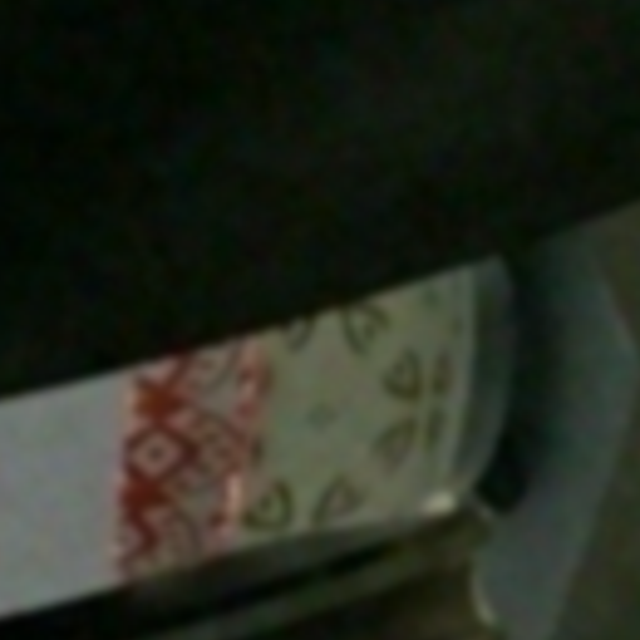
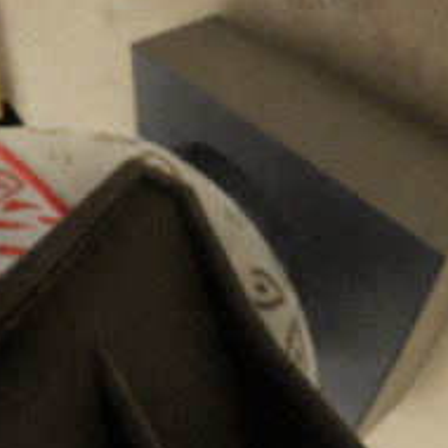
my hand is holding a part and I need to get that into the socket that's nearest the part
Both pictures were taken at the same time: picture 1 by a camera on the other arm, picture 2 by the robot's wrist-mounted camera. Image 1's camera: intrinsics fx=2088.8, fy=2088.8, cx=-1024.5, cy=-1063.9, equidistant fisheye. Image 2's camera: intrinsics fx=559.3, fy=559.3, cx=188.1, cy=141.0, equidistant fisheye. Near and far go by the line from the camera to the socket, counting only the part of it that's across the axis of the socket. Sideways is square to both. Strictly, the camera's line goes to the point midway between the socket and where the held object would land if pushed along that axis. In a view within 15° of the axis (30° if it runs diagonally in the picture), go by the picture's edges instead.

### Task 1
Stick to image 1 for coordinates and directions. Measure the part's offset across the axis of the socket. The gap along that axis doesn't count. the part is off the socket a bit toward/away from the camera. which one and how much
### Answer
toward, 5.2 mm

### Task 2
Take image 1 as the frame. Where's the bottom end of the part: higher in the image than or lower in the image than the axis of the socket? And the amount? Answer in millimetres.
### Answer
Higher, 0.9 mm

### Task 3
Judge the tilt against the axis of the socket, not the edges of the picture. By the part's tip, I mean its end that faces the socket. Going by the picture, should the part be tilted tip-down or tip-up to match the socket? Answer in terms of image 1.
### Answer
tip-up

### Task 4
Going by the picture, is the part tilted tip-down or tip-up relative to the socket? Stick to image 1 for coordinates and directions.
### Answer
tip-down
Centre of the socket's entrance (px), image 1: (488, 369)
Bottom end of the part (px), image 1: (473, 368)
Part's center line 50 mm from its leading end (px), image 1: (227, 377)
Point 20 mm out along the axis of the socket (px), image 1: (392, 394)
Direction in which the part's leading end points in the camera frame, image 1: [0.91, -0.01, -0.41]
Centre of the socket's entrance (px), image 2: (223, 241)
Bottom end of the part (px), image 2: (221, 265)
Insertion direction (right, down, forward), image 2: [0.79, -0.38, 0.48]
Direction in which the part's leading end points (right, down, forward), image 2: [0.69, -0.33, 0.64]
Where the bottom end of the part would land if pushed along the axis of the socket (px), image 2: (234, 257)
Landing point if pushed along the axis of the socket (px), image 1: (496, 362)
